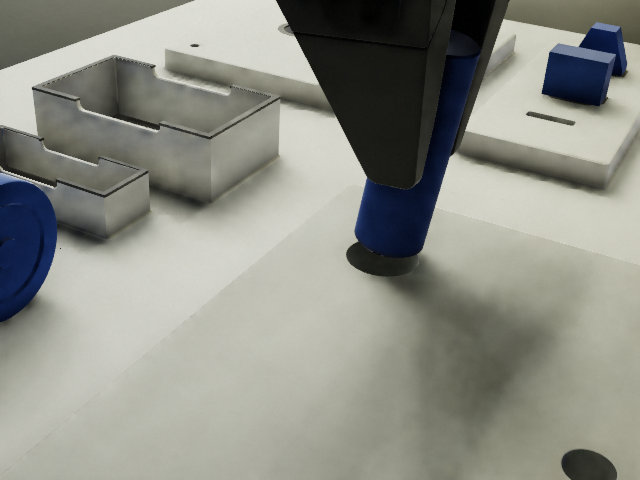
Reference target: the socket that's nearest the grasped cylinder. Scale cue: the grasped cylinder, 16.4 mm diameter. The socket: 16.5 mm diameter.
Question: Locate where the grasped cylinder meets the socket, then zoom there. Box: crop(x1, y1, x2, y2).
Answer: crop(290, 160, 450, 320)
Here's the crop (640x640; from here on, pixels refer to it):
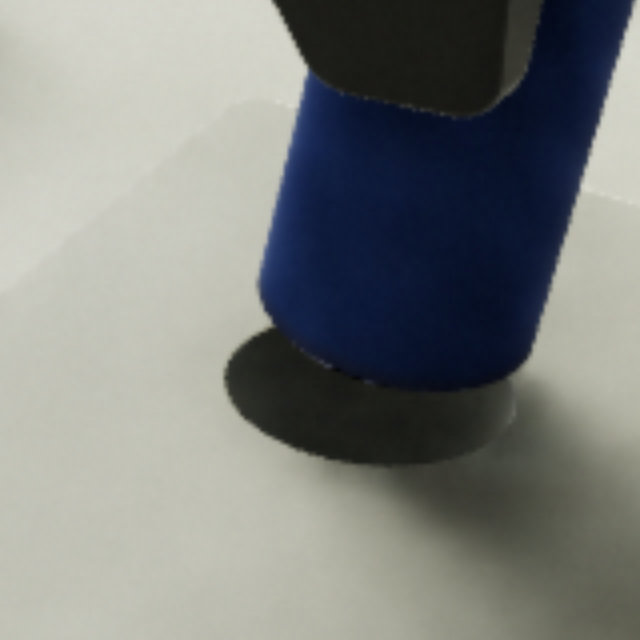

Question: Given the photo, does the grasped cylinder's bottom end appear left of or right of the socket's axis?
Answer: Right

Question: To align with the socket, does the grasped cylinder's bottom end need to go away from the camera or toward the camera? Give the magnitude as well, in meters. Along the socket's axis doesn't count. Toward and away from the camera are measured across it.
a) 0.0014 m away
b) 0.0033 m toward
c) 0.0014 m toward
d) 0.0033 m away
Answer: c

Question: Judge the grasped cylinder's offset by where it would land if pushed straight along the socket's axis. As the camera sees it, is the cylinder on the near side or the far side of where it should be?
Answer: the far side

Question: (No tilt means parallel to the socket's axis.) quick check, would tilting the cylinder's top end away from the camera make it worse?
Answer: no

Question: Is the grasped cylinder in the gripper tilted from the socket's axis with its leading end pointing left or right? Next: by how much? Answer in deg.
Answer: Left, 7.4°

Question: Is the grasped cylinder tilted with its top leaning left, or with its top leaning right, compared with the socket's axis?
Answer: Right
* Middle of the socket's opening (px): x=370, y=386
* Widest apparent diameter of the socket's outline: 286 px
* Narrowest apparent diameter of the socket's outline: 146 px
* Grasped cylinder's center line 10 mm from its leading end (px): x=432, y=169
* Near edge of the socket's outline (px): x=361, y=463
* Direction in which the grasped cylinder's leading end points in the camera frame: [-0.17, 0.81, 0.55]
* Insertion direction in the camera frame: [-0.05, 0.86, 0.50]
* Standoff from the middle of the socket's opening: 0.0042 m
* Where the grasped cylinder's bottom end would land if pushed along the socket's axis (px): x=387, y=375
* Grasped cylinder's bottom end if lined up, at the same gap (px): x=376, y=324
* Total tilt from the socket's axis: 8.0°
